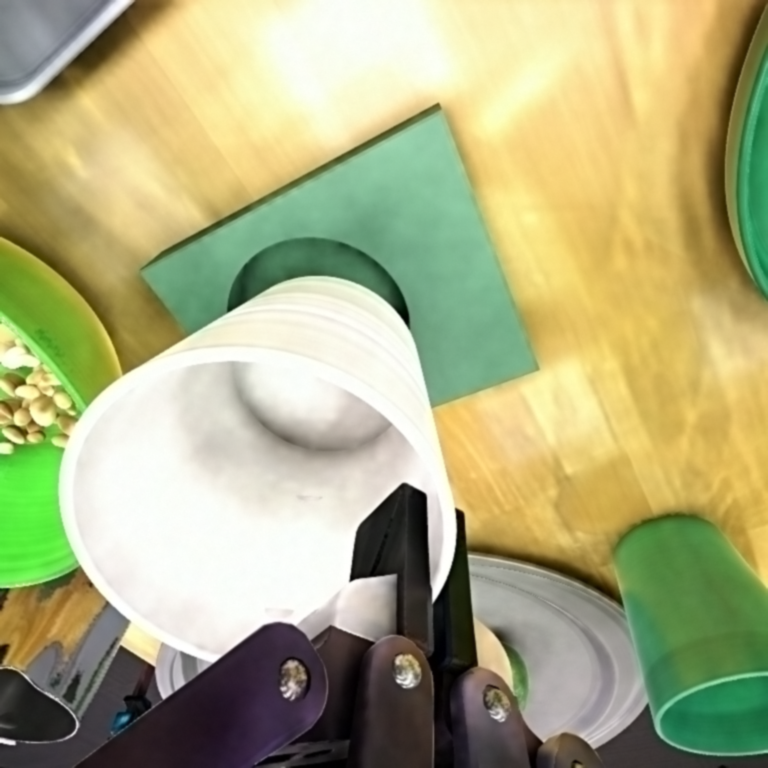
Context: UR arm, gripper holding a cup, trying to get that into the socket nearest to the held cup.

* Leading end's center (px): (324, 370)
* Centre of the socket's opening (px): (318, 328)
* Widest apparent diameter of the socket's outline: 186 px
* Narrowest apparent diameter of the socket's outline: 160 px
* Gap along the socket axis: 23.3 mm
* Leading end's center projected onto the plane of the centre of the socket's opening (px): (333, 337)
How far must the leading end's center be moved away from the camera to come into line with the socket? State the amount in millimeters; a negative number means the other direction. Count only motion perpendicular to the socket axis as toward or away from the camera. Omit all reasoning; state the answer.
-2.0
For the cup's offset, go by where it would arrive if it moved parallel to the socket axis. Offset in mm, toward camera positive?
-2.0 mm
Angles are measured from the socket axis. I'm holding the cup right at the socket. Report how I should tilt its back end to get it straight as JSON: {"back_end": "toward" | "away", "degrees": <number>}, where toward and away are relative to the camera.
{"back_end": "away", "degrees": 10.6}
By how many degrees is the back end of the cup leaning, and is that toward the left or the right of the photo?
2.7°, toward the left.
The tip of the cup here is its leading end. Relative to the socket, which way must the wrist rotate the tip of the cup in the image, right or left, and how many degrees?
Left, 2.7 degrees
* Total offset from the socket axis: 6.4 mm
